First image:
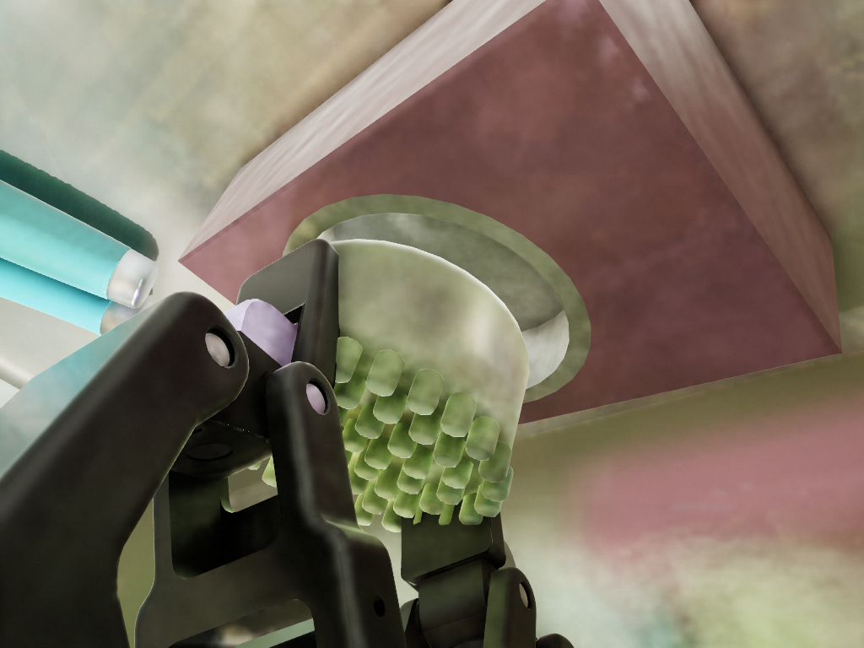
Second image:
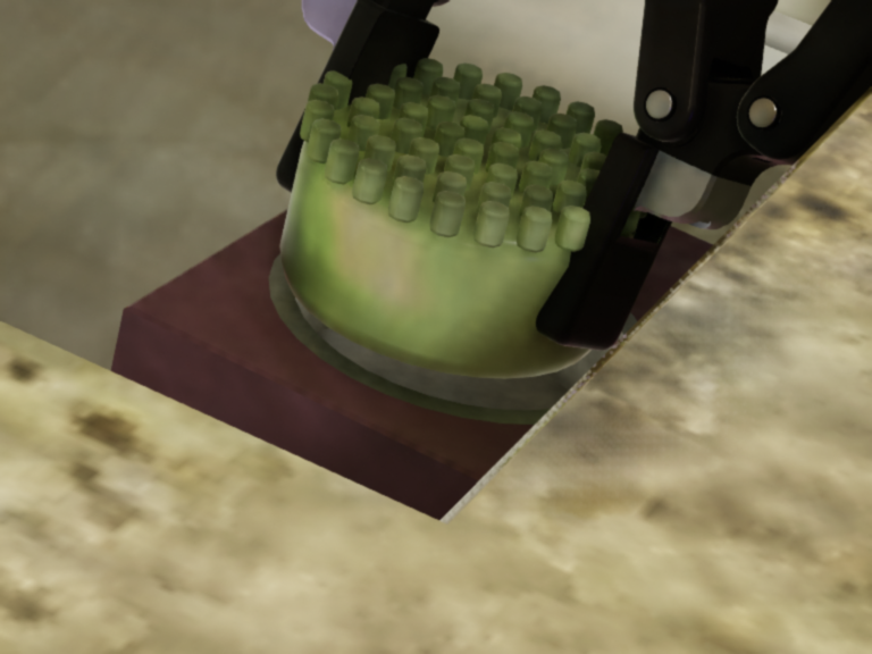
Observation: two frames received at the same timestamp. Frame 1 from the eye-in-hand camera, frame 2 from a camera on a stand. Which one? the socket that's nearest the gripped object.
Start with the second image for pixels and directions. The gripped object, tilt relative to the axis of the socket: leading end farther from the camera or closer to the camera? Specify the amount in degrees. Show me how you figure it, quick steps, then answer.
If it were straight, the gripped object would be seen about 62° from end-on
It's seen about 64° from end-on
Its rear end leans 64 - 62 = 2° farther from the camera, so its leading end points closer to the camera
Answer: closer, 2 degrees
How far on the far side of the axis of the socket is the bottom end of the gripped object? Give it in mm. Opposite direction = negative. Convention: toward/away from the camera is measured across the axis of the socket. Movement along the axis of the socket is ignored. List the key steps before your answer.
The second image: leading end at (439,302), socket at (461,316)
The first image: leading end at (400,330), socket at (430,317)
Let g be the gap along the axis, d the offset away from the second image's camera, and s the offset to the right in the second image
s ≈ -4.5 mm
In the second image it looks 1.4 mm out along the axis: 0.88 g + 0.47 d = 1.4
In the first image it looks 5.1 mm out along the axis: 0.8 g - 0.58 d + 0.14 s = 5.1
Solving: g = 4.0 mm, d = -4.4 mm
Answer: -4.4
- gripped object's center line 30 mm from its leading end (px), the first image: (357,441)
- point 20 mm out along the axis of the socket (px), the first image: (405,388)
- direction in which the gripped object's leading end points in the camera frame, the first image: [0.26, -0.74, 0.61]
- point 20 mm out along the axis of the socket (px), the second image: (486,222)
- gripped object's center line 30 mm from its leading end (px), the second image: (476,155)
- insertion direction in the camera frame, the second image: [-0.22, 0.85, 0.48]
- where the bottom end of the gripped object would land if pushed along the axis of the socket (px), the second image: (434,321)
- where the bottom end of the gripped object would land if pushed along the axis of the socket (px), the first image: (405,317)
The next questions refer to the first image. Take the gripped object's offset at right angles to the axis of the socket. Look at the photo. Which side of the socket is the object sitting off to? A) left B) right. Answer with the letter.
A
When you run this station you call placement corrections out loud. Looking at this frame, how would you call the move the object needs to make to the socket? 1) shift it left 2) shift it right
2
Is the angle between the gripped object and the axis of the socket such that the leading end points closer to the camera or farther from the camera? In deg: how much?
farther, 2 degrees
